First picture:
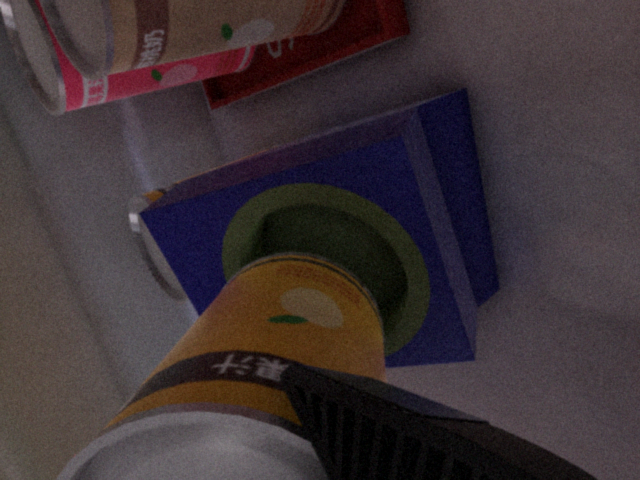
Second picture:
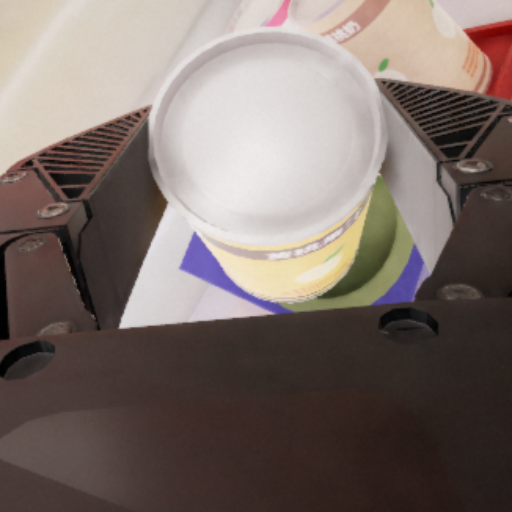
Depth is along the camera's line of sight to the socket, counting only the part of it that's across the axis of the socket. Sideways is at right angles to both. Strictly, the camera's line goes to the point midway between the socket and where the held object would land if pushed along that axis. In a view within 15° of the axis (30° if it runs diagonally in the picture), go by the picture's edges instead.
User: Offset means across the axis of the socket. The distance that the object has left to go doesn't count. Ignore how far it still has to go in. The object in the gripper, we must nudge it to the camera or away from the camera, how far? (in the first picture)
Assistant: To the camera, 10 mm.
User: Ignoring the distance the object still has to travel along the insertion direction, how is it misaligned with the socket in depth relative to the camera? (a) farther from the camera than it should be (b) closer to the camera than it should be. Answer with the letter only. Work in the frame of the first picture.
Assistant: a
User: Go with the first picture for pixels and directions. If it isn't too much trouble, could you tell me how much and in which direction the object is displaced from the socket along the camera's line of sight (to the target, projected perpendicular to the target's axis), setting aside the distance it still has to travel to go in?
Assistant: 10 mm away from the camera
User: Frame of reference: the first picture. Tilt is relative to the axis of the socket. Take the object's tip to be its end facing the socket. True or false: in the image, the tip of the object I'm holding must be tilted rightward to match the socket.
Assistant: True
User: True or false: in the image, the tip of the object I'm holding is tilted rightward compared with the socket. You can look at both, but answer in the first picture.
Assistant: False
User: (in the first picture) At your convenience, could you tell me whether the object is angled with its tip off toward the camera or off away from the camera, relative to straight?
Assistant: Away
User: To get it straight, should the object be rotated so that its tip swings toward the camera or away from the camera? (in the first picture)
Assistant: Toward the camera
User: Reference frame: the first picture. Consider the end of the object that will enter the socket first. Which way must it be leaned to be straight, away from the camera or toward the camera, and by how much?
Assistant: Toward the camera, 20.6°
